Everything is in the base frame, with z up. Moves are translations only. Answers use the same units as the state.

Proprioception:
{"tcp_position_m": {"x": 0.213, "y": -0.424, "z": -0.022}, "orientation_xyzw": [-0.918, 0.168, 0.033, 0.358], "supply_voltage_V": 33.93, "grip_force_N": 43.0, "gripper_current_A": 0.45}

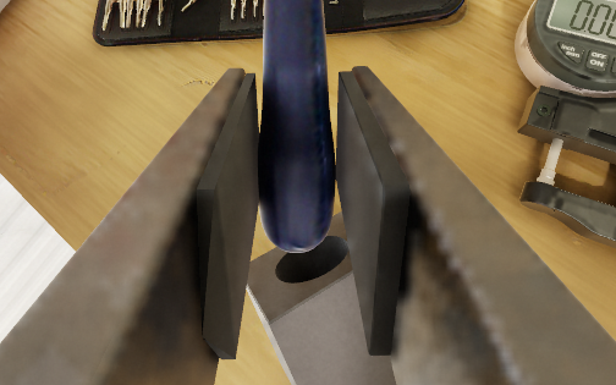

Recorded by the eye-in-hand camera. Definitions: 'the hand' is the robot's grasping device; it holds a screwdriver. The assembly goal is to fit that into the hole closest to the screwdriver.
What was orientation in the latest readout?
[-0.918, 0.168, 0.033, 0.358]
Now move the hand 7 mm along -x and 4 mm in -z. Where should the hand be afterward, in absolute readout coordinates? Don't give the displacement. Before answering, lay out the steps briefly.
Now at {"x": 0.213, "y": -0.424, "z": -0.022}
Move by {"x": -0.007, "y": 0.000, "z": -0.004}
x: 0.213 - 0.007 = 0.206
y: -0.424 + 0.000 = -0.424
z: -0.022 - 0.004 = -0.026
=> {"x": 0.206, "y": -0.424, "z": -0.026}
